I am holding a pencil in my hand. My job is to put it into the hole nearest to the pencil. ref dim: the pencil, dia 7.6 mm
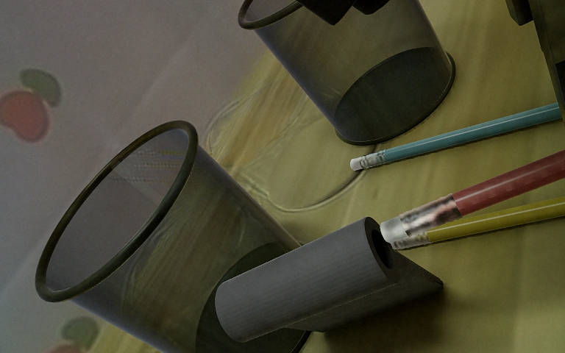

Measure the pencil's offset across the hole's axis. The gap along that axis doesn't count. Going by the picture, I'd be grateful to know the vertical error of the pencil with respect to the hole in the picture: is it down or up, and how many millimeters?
Up, 4.1 mm

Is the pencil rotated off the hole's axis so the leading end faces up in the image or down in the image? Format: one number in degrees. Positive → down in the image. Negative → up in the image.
-2

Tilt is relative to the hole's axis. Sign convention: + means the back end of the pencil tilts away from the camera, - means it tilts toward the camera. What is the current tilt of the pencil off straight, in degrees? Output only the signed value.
+3
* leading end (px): (383, 233)
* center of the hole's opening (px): (382, 249)
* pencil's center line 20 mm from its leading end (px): (447, 209)
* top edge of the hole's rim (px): (373, 228)
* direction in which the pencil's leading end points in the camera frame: [-0.84, 0.40, 0.36]
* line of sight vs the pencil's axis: 77 degrees
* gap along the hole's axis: 2.7 mm
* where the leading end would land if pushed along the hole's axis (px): (375, 237)
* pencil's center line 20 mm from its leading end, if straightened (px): (446, 206)
